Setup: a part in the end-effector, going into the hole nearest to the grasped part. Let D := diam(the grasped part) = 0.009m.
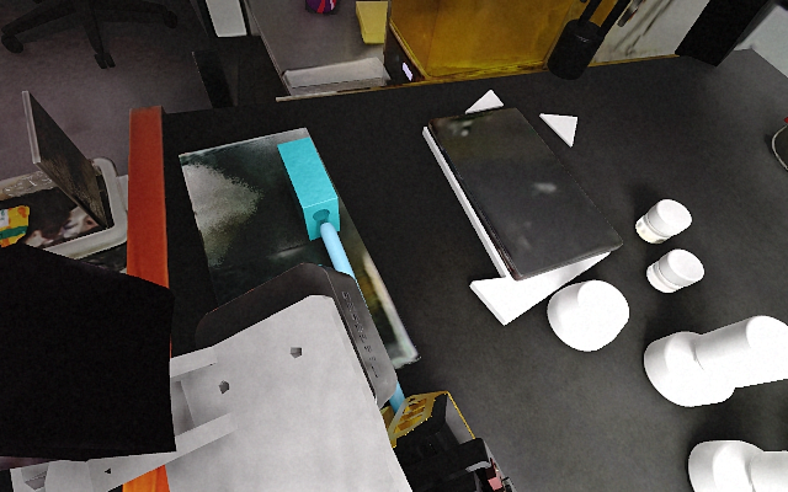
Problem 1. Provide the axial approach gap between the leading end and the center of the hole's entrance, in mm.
6.6 mm

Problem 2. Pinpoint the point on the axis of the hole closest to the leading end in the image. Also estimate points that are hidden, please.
(325, 223)

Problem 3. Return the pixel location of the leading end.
(325, 225)

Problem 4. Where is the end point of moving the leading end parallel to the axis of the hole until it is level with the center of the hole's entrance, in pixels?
(321, 217)

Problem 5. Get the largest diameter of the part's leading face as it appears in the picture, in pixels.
13 px

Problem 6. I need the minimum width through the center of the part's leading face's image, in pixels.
6 px

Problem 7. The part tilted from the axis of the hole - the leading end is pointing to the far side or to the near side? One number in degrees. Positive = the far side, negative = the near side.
-7

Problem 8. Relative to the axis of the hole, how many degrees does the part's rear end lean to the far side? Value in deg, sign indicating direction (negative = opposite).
+7

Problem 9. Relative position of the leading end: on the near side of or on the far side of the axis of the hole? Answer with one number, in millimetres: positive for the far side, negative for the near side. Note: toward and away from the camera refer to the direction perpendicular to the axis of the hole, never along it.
+2.3

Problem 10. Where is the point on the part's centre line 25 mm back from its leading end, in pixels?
(340, 262)

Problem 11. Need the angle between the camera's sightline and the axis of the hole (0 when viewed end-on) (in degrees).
56°

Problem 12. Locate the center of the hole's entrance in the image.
(321, 214)
